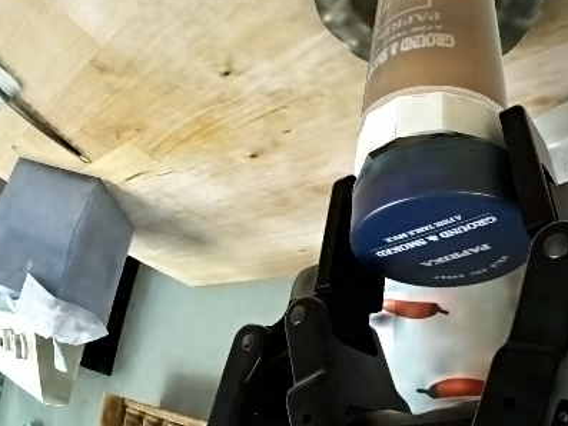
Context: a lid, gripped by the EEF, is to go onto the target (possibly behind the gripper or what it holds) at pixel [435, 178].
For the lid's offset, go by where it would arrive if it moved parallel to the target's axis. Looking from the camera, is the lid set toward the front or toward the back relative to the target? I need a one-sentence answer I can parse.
It is set toward the back.

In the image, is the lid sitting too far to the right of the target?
Yes

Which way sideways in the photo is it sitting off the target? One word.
right

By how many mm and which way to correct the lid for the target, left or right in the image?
3.0 mm left

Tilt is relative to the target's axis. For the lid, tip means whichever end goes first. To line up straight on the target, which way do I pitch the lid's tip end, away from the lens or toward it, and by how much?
Toward the lens, 5.8°

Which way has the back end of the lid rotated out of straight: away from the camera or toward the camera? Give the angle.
Toward the camera, 5.8°

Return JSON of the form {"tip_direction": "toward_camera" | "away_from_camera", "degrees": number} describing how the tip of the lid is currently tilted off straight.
{"tip_direction": "away_from_camera", "degrees": 5.8}
